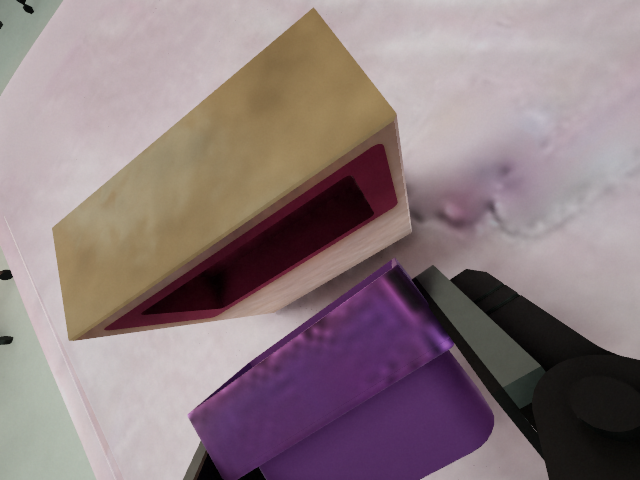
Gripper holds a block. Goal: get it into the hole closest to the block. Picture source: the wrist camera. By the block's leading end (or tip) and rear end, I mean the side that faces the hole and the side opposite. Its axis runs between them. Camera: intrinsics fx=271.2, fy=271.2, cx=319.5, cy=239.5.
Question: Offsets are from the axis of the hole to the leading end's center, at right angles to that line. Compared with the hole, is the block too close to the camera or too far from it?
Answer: Too far
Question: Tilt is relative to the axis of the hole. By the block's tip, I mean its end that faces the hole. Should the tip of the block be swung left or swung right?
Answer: It should be swung right.
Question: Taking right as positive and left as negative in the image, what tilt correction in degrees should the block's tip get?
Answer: 10°
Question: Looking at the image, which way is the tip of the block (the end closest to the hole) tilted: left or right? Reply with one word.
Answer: left
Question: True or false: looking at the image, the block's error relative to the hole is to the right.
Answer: True
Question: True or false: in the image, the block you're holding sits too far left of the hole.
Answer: False
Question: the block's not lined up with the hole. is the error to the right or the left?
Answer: to the right
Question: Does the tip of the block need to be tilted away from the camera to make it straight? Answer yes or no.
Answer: yes
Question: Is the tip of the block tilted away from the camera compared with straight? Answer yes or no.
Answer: no
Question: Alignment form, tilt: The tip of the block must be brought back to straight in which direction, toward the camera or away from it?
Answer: The tip must be brought back 8° away from the camera.
